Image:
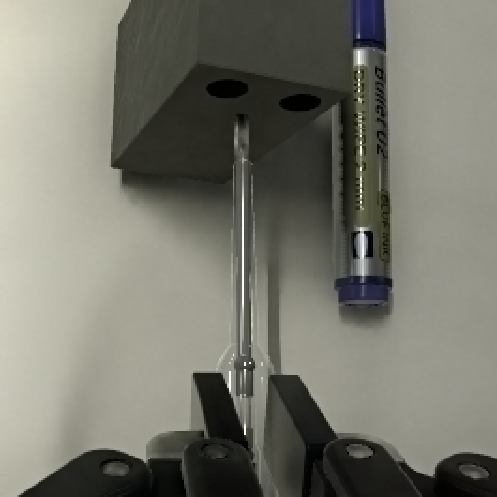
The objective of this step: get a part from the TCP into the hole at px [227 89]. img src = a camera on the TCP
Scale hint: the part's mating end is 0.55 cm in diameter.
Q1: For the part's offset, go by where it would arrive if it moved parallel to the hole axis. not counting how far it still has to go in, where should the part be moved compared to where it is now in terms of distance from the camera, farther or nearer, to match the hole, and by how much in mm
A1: nearer, 6.6 mm
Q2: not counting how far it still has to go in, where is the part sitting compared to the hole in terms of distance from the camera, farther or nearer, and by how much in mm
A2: farther, 6.6 mm
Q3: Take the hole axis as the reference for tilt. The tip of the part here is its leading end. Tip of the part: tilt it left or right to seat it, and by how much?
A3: Right by 1.6°
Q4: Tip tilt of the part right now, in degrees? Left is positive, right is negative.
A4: +1.6°
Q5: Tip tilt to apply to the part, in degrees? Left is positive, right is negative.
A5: -1.6°
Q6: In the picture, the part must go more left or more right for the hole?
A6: More left
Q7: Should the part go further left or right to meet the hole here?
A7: left
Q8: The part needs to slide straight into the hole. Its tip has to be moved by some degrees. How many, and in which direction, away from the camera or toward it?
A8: 3.5 degrees, toward the camera.
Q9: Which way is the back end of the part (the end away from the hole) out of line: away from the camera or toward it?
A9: Toward it
